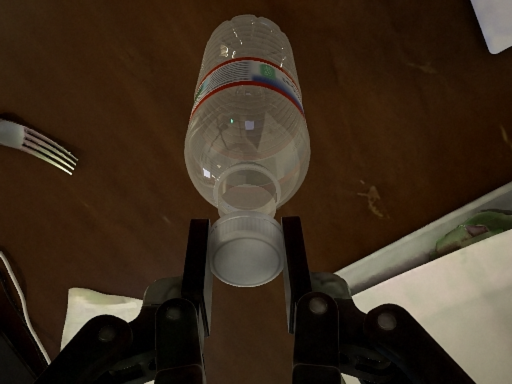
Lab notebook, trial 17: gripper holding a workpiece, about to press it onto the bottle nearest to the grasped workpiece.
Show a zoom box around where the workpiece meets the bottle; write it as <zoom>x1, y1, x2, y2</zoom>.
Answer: <zoom>180, 130, 330, 280</zoom>
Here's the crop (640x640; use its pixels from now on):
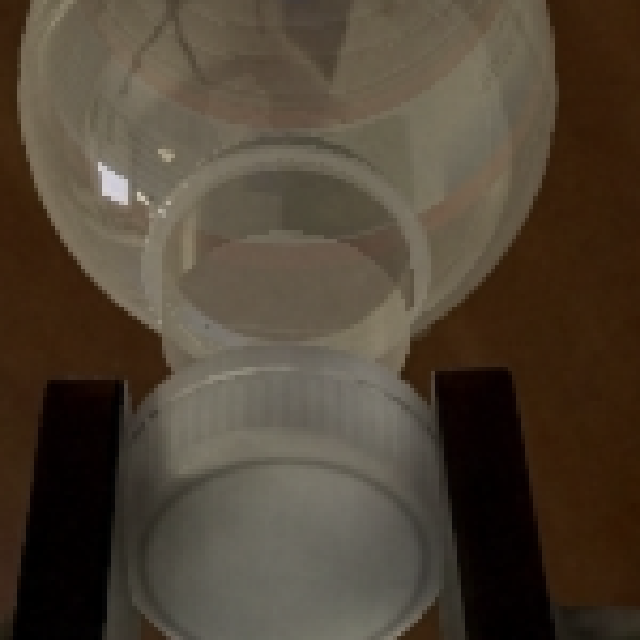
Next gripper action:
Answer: Tilt the workpiece's tail end 3 degrees towards the camera, pivoting on its leading end. Shift the workpiece 4 mm away from the camera. Then slide it straight on.
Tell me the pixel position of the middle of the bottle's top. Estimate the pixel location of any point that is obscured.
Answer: (285, 335)
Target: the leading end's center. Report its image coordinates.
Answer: (283, 467)
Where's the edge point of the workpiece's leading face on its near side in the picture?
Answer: (284, 340)
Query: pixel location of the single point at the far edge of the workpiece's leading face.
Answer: (282, 583)
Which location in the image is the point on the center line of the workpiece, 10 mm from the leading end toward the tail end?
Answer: (284, 550)
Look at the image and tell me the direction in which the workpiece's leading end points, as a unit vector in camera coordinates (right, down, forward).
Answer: [-0.02, -0.60, 0.80]
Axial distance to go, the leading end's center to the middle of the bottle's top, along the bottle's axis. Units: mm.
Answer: 25 mm
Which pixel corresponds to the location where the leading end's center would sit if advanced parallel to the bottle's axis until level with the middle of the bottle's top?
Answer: (285, 301)
